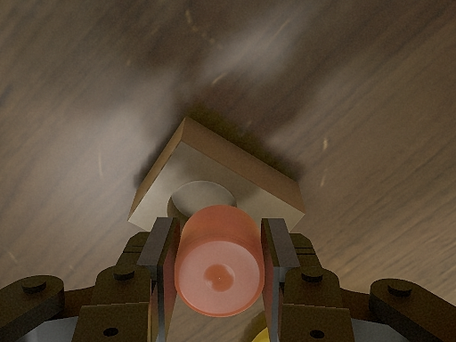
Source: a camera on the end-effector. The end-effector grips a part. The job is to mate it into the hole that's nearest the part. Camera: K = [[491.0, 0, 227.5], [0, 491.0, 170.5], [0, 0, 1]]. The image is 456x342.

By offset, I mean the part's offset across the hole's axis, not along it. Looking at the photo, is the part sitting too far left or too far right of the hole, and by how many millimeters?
Too far right, 7 mm
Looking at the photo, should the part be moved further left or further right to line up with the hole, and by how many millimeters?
Further left, 7 mm
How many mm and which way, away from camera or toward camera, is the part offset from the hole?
7 mm toward the camera.
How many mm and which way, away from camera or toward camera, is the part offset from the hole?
7 mm toward the camera.
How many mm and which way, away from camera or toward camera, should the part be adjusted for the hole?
7 mm away from the camera.
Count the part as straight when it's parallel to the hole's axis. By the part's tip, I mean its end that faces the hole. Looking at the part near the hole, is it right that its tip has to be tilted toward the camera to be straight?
Yes
